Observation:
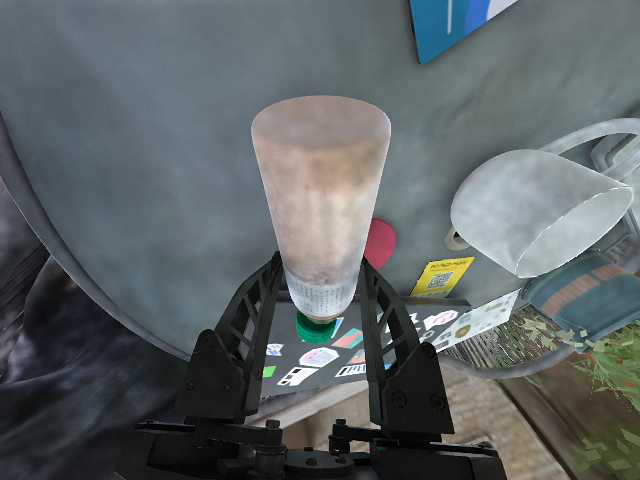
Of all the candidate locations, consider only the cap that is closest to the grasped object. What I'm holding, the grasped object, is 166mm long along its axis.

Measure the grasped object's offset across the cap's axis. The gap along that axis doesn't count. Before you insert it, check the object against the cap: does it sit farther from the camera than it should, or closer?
Closer

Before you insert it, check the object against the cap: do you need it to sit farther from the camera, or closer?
Farther

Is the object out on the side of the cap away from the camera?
No

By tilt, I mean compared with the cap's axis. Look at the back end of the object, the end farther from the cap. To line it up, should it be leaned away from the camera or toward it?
Away

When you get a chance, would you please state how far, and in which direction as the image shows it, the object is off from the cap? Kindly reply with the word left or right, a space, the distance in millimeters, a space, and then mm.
right 4 mm

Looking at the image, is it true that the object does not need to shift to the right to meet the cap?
Yes

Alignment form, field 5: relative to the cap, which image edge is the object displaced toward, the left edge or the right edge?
Right edge

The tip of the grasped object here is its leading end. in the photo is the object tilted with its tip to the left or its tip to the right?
right
